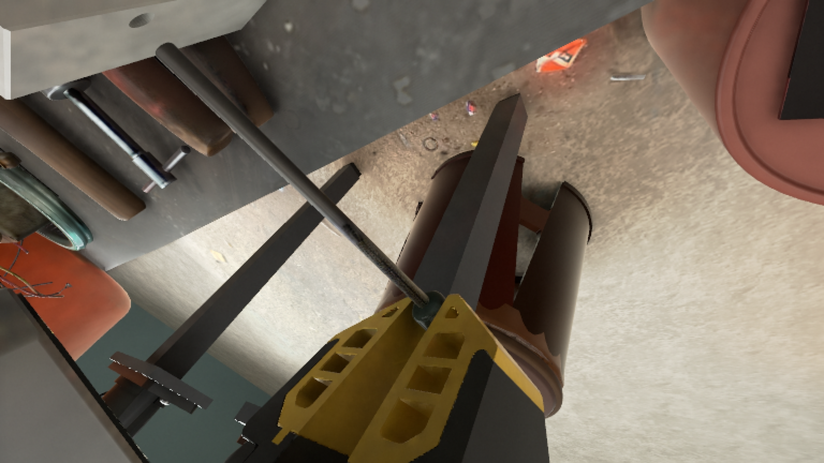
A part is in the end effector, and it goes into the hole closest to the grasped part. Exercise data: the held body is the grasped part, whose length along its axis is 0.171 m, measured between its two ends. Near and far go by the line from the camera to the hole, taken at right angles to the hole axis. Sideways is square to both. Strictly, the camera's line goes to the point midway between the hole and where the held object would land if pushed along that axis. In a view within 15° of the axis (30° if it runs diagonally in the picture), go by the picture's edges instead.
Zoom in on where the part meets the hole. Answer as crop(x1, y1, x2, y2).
crop(100, 0, 290, 190)
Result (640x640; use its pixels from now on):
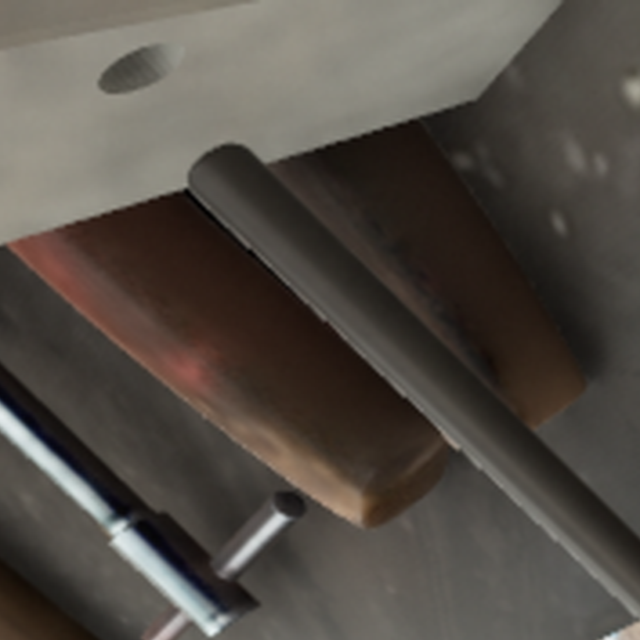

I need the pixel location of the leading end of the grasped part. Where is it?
(212, 162)

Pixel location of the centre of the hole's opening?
(142, 68)

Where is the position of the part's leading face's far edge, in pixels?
(223, 174)

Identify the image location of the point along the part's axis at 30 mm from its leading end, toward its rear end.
(553, 504)

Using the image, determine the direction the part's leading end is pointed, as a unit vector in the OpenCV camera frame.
[-0.59, -0.69, -0.42]

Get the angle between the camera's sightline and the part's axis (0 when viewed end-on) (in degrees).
70°

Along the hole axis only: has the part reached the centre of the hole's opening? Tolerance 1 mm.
no

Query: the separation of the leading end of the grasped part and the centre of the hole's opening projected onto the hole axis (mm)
7.2 mm

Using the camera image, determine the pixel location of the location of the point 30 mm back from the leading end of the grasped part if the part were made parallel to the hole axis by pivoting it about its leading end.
(520, 529)

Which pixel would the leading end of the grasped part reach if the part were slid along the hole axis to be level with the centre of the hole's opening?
(119, 51)

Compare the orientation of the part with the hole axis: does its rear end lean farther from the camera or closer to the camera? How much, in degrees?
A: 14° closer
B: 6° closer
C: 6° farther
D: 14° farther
B

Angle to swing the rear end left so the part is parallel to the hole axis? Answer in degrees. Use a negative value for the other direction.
6

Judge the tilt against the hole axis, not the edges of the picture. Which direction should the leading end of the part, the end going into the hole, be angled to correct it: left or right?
right

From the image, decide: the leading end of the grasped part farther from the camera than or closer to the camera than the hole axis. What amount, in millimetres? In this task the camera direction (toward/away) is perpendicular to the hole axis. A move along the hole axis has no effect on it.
closer, 4.0 mm

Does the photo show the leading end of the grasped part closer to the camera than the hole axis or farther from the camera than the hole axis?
closer
